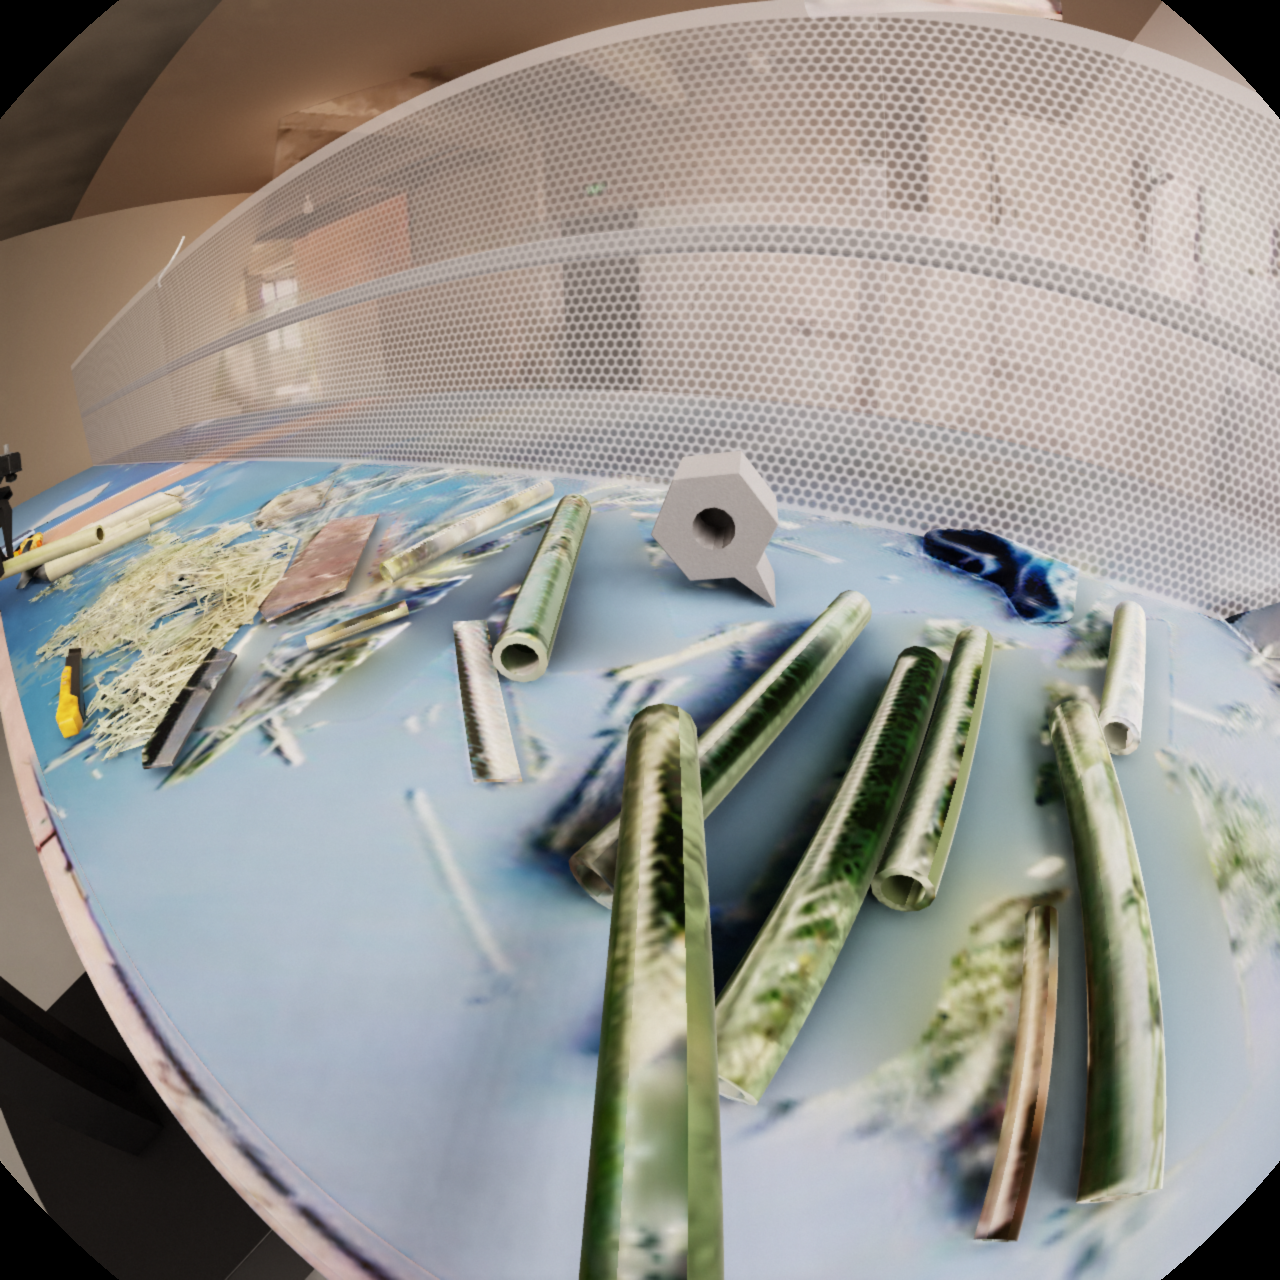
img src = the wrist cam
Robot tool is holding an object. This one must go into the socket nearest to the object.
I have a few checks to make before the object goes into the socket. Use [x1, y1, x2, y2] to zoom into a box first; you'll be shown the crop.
[420, 300, 990, 870]
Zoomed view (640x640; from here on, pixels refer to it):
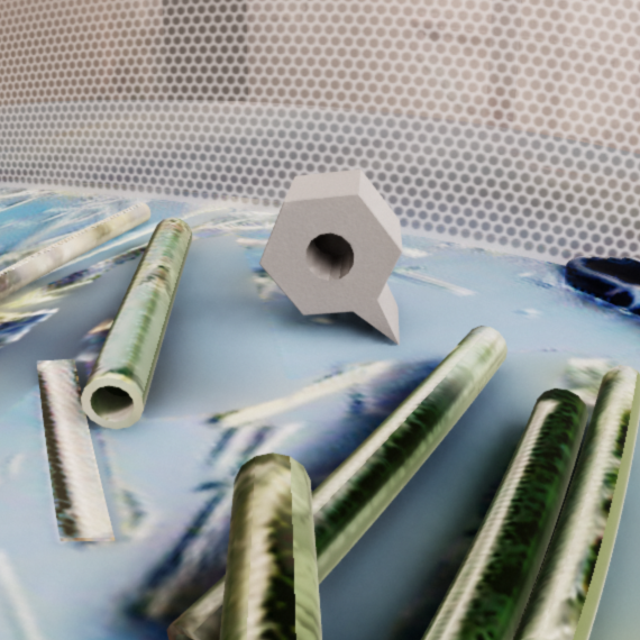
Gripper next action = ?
Swing the object's tail end 7.5° left and 8.2° farther from the camera, pivoting on its leading end. Move the object 0.38 cm right and 0.57 cm closer to the camera. Then push it straight in.
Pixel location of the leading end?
(272, 486)
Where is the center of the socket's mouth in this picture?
(329, 257)
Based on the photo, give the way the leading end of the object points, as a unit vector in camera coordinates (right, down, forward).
[0.03, -0.44, 0.90]
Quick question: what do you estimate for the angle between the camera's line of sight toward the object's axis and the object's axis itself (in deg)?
35.8
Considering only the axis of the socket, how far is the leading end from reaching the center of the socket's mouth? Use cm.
17.98 cm
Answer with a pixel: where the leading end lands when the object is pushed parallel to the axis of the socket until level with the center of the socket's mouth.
(321, 265)
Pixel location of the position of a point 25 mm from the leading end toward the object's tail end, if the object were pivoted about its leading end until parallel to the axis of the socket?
(258, 544)
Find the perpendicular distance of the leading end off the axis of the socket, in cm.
0.68
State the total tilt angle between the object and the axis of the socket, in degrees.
11.1
